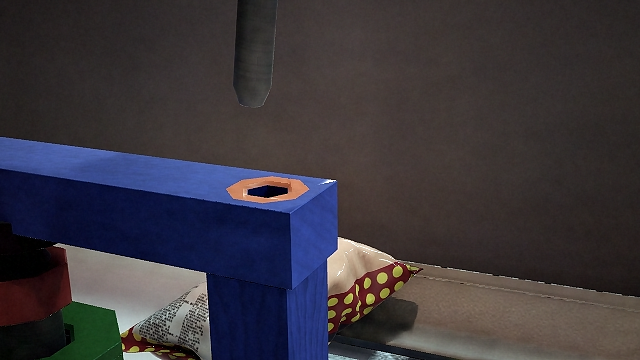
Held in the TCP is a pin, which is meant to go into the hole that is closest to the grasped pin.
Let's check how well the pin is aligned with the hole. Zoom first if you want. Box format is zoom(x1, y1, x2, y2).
zoom(140, 0, 470, 330)
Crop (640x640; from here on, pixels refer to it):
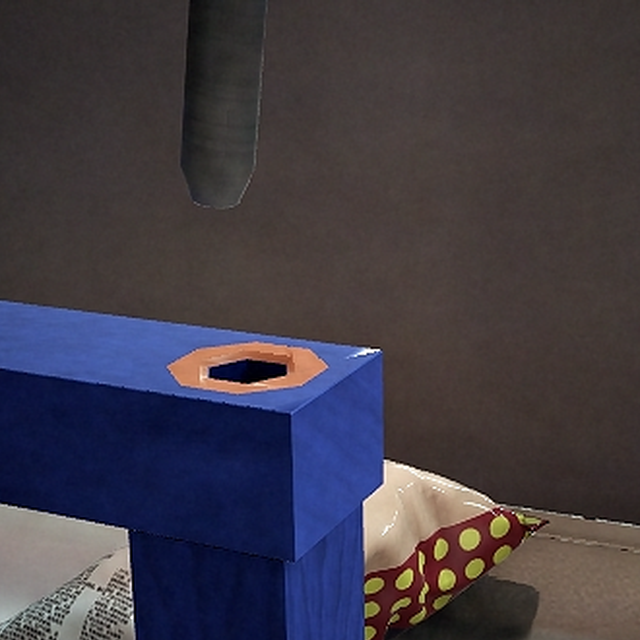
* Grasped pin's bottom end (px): (215, 201)
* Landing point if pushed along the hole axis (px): (222, 383)
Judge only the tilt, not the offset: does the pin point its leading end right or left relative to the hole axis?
Left
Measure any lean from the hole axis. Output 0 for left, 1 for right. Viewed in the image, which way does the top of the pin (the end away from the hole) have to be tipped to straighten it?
0
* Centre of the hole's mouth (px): (247, 366)
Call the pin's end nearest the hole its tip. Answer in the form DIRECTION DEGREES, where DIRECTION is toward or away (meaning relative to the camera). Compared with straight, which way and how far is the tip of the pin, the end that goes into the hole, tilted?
away 5
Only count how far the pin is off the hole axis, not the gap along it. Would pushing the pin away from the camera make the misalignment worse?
No
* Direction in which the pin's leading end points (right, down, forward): [-0.10, 0.92, 0.38]
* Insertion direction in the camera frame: [0.01, 0.95, 0.31]
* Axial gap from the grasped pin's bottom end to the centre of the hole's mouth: 26.1 mm
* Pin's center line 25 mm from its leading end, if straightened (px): (207, 13)
